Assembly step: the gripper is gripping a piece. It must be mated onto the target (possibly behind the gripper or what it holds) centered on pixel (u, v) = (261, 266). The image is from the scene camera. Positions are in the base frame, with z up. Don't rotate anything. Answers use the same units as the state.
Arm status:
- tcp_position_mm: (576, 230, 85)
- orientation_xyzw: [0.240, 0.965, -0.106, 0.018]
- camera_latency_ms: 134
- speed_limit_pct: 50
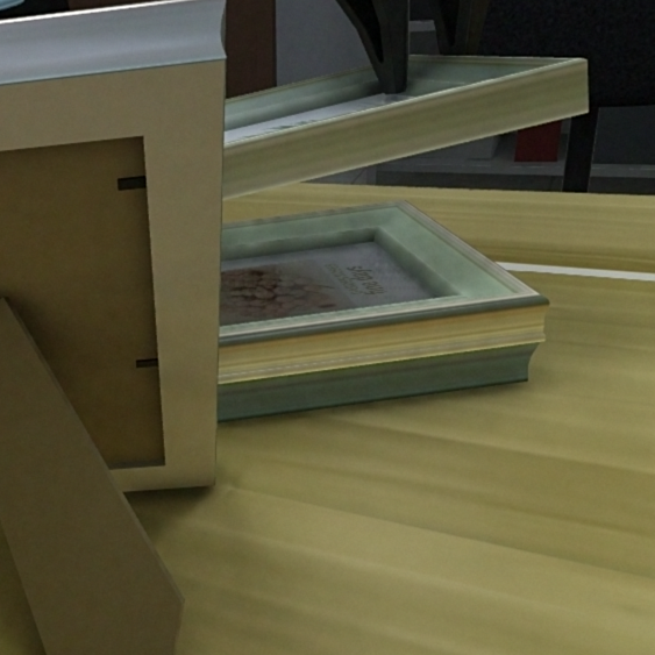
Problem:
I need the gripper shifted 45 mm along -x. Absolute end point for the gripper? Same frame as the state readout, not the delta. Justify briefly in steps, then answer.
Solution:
Now at (576, 230, 85)
Move by (-45, 0, 0)
x: 576 - 45 = 531
y: 230 + 0 = 230
z: 85 + 0 = 85
=> (531, 230, 85)
